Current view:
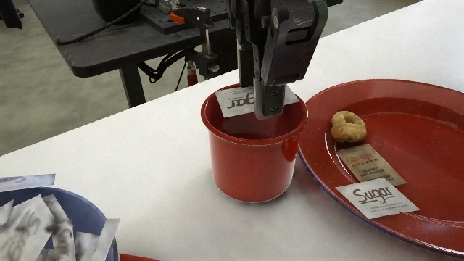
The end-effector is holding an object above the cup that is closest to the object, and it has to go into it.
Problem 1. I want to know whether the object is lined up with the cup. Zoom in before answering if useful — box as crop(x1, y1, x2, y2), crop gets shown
crop(180, 10, 350, 180)
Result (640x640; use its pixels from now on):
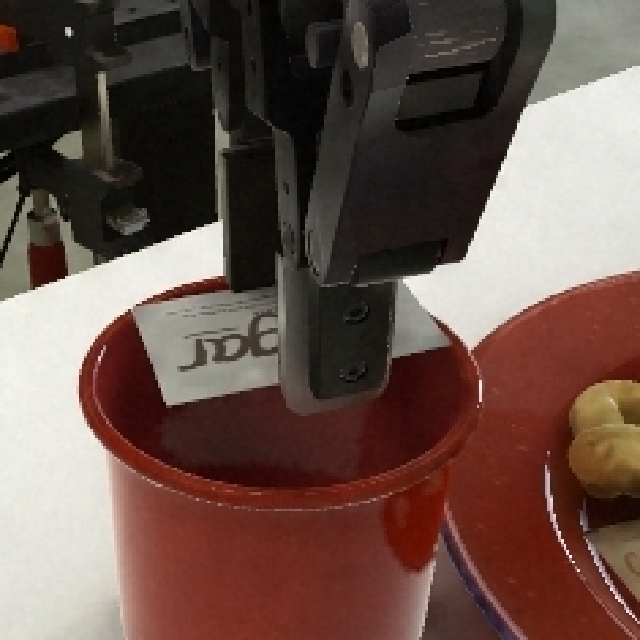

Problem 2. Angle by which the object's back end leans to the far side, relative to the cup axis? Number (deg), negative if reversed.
-1

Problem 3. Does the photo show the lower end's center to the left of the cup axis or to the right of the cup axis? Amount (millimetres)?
1.5 mm left

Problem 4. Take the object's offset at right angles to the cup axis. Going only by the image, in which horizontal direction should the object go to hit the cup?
Rightward

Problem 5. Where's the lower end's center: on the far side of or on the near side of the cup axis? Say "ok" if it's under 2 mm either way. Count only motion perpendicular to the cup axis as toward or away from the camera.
near side

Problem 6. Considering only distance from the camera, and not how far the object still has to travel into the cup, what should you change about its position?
Move it farther from the camera

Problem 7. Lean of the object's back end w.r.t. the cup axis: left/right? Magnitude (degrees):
4 degrees left

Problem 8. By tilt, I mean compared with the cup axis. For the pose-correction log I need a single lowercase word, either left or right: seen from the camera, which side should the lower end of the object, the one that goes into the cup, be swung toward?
left
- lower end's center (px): (274, 332)
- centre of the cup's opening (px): (279, 369)
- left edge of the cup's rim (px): (95, 365)
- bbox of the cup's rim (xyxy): [94, 277, 467, 485]
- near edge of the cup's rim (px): (277, 487)
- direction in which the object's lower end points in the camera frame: [0.09, 0.78, 0.62]

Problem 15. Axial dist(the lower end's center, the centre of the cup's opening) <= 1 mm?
no
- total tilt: 4 degrees
